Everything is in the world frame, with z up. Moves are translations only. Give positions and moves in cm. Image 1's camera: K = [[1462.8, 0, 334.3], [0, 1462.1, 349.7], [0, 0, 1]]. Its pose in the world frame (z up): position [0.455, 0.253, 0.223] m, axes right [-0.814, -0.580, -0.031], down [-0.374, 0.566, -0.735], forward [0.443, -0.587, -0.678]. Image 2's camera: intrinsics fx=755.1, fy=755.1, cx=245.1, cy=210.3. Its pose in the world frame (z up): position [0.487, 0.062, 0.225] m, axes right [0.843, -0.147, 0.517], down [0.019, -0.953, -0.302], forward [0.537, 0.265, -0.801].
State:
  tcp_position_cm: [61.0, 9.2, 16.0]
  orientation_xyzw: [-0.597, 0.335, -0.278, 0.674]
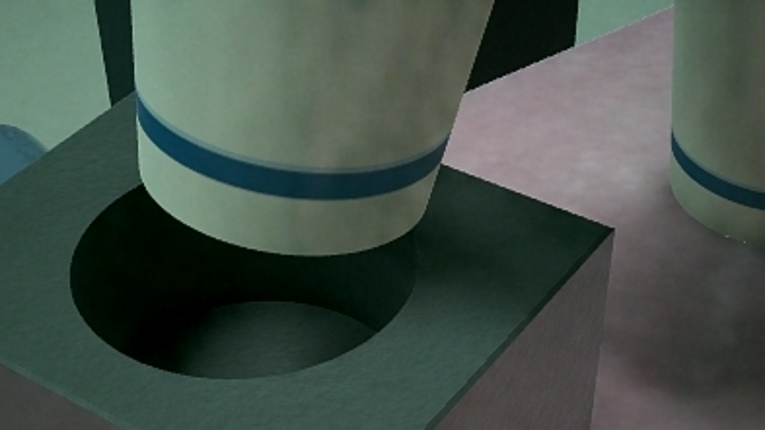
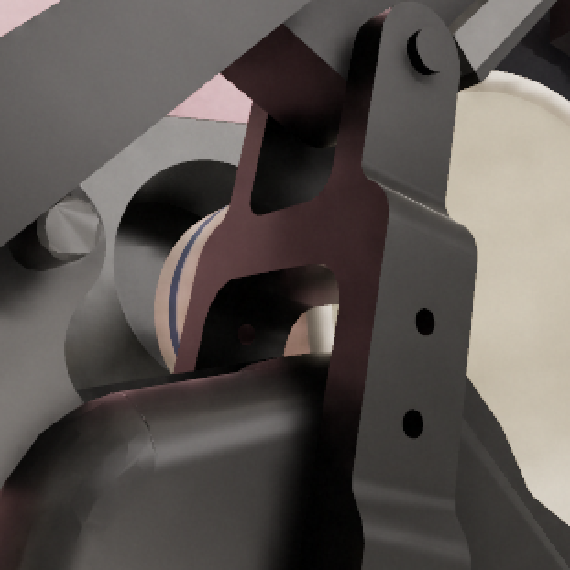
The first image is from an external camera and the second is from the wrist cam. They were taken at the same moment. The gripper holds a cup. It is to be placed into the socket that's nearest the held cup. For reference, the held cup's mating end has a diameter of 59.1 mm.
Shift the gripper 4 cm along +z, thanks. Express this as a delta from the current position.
[0.0, 0.0, 4.0]
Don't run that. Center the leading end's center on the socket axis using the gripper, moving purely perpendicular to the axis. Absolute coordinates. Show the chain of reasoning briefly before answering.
Now at [61.0, 9.2, 16.0]
Move by [0.0, 1.2, 0.0]
x: 61.0 + 0.0 = 61.0
y: 9.2 + 1.2 = 10.4
z: 16.0 + 0.0 = 16.0
=> [61.0, 10.4, 16.0]
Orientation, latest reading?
[-0.597, 0.335, -0.278, 0.674]
